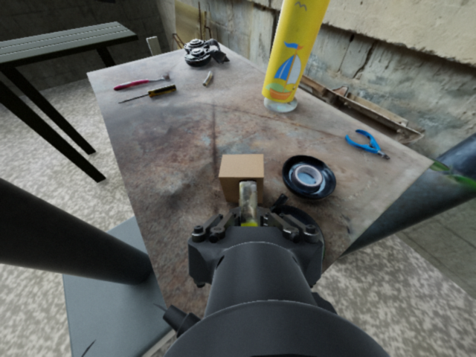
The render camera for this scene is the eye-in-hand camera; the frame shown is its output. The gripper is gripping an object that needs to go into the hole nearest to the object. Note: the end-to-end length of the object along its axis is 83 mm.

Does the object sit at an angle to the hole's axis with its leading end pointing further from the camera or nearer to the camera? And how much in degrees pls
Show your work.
If it were straight, the object would be seen about 55° from end-on
It's seen about 60° from end-on
Its tail end leans 60 - 55 = 5° further from the camera, so its leading end points nearer to the camera
Final answer: nearer, 5 degrees
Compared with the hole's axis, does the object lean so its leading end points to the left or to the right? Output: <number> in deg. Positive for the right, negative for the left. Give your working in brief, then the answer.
Leading end at [247, 182]
50 mm back along its center line: [248, 215]
If it were straight, that would be at [245, 214]
The difference has a component of 3.1 px to the right
At about 0.77 px/mm, that's 3.1 / 0.77 = 4.0 mm
Its tail end leans asin(4.0 / 50) = 5° that way, so its leading end points to the left
Final answer: -5
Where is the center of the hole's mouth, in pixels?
[247, 182]
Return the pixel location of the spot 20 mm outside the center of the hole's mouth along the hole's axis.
[247, 193]
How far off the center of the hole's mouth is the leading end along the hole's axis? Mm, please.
4.0 mm
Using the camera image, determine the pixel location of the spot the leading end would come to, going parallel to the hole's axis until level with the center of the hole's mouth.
[247, 180]
